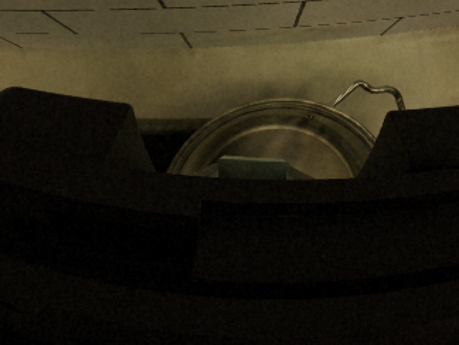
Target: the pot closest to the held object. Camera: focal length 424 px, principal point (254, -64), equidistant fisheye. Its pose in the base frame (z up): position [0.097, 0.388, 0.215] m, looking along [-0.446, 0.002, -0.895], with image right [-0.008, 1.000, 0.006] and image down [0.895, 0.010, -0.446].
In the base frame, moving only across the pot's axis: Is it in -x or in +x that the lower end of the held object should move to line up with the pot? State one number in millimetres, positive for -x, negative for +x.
-13.4

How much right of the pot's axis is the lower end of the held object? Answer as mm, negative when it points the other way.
-12.3

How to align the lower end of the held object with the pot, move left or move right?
Right

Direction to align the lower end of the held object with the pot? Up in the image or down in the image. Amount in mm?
Down, 13.5 mm

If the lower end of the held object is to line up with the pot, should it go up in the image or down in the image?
Down

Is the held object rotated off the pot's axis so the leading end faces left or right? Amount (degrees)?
Unclear from this view: somewhere between 25 degrees left and 4 degrees right. I'd look again from closer, or from another side.

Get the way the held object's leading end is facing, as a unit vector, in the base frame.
[0.00, 0.00, -1.00]

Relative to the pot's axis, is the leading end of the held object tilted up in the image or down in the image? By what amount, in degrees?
Hard to tell from this view: somewhere between 23 degrees up and 6 degrees down. A closer look or another angle would help.

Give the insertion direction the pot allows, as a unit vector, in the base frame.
[0.00, 0.00, -1.00]
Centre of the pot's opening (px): (282, 214)
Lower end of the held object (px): (251, 186)
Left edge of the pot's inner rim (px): (163, 211)
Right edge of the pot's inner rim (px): (397, 205)
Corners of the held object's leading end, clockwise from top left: (222, 155), (284, 157), (281, 215), (218, 212)
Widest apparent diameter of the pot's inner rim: 234 px
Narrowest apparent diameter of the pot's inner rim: 213 px
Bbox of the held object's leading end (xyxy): [218, 155, 284, 215]
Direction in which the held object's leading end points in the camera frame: [-0.01, 0.45, 0.90]

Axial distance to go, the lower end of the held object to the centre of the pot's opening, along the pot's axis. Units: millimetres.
Can't tell exactly from nearly end-on: about 2 to 21 mm. A side view would help.
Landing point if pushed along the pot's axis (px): (251, 183)
